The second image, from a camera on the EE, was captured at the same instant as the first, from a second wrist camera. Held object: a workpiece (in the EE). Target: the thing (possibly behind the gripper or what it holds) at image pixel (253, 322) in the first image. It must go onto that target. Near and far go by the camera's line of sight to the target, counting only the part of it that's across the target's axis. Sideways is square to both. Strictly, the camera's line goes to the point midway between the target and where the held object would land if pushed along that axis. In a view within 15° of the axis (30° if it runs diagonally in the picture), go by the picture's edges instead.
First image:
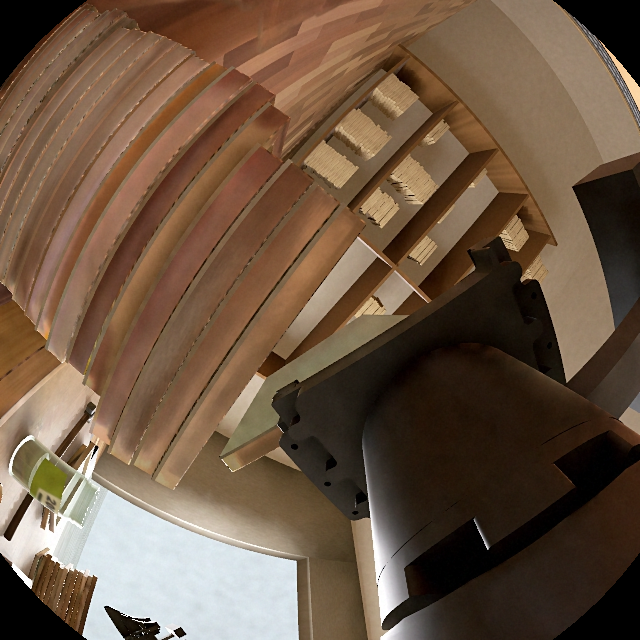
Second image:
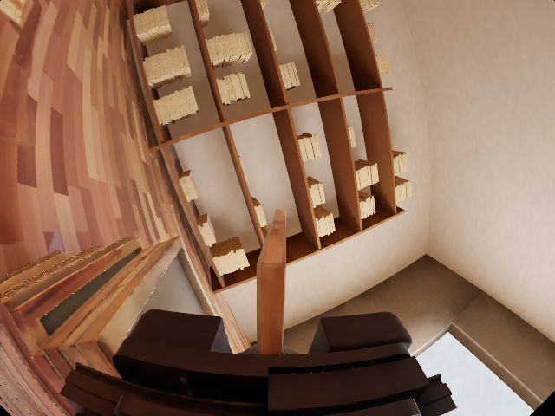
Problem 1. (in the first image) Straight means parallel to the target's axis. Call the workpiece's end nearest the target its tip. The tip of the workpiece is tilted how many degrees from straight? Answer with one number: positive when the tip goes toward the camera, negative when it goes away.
-12°
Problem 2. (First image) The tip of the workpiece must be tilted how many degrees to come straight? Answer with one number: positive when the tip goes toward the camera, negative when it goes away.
+12°
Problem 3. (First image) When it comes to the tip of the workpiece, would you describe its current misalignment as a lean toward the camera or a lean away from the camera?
Away
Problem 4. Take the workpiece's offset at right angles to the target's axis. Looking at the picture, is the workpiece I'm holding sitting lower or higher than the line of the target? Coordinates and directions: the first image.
higher
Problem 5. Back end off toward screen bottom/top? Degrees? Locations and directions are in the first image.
Toward screen bottom, 22°
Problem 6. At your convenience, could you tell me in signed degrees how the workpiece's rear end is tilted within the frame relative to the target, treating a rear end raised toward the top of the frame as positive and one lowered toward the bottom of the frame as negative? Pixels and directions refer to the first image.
-22°
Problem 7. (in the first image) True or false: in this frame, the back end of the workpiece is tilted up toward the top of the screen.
False
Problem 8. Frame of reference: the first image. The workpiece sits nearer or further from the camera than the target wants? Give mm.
Further, 26.5 mm.
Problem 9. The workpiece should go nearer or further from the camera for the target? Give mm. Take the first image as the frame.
Nearer, 26.5 mm.
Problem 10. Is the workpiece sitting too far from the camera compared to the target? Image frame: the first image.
Yes
